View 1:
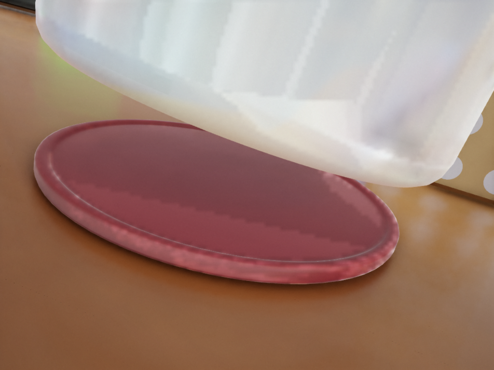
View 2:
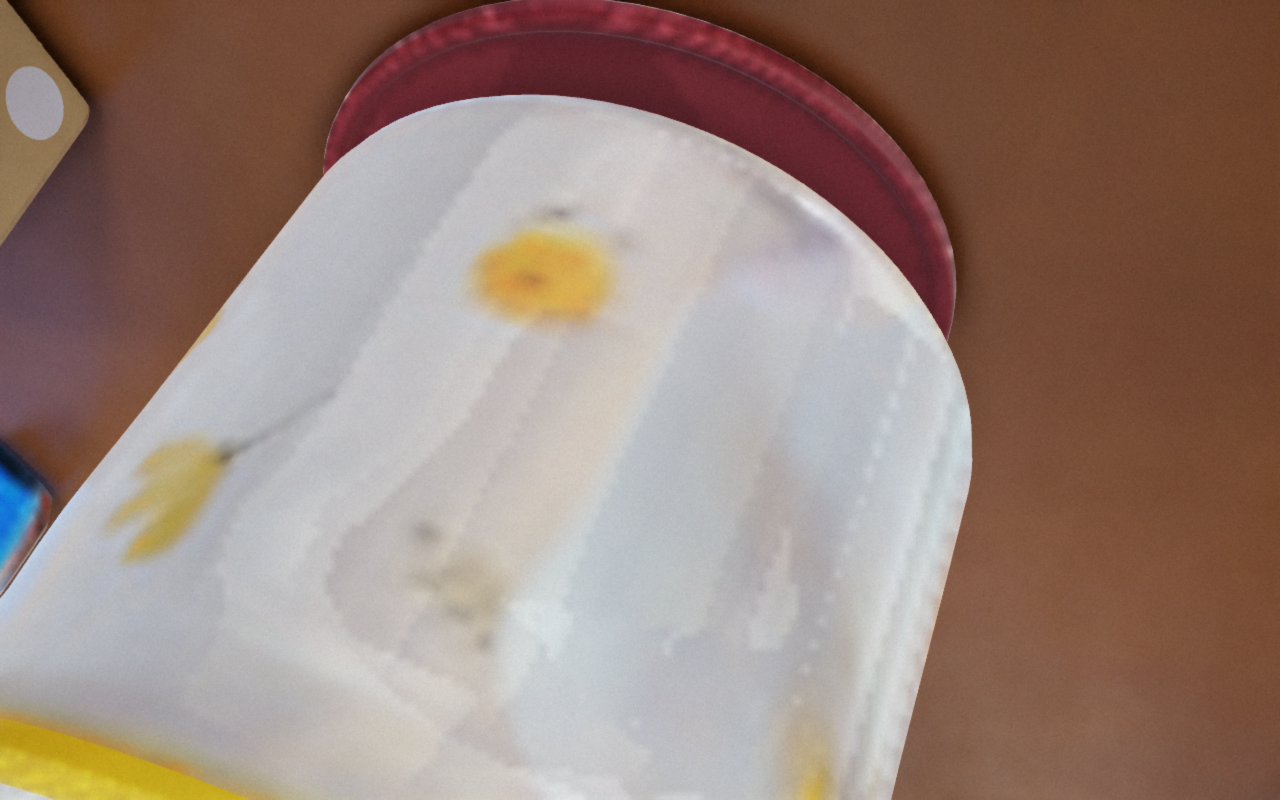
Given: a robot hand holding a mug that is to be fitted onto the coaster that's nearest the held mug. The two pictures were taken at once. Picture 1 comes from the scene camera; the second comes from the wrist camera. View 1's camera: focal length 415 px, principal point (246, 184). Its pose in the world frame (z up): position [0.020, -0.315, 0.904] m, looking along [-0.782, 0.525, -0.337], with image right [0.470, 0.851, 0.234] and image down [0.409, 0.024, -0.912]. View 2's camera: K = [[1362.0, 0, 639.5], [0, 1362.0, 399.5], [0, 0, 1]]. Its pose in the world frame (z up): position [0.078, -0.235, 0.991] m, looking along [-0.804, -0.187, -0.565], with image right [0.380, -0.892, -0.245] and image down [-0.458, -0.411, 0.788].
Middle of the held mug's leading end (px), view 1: (244, 106)
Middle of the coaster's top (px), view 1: (227, 170)
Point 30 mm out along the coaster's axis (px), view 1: (255, 53)
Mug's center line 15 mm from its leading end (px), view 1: (268, 42)
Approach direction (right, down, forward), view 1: [-0.23, 0.91, 0.34]
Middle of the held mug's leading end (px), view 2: (630, 368)
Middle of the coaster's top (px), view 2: (627, 278)
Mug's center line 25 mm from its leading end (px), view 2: (558, 517)
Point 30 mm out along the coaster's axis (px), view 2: (568, 452)
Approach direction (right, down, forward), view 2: [0.24, -0.79, 0.56]
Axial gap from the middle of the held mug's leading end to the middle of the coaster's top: 18.3 mm
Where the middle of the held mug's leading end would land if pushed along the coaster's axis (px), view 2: (663, 264)
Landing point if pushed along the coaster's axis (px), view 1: (227, 179)
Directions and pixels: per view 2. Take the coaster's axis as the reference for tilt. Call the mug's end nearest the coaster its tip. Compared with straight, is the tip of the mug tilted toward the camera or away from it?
The tip is tilted 3° away from the camera.
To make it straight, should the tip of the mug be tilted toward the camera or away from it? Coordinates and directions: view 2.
The tip should be tilted 3° toward the camera.
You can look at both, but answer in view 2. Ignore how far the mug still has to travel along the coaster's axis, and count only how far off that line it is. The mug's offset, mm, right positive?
4.2 mm
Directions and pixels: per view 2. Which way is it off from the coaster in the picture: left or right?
Right
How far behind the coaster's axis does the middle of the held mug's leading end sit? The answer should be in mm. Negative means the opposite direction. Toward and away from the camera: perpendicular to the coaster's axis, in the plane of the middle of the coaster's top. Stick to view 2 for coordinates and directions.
-5.4
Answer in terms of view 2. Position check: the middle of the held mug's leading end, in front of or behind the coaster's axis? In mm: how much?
5.4 mm in front
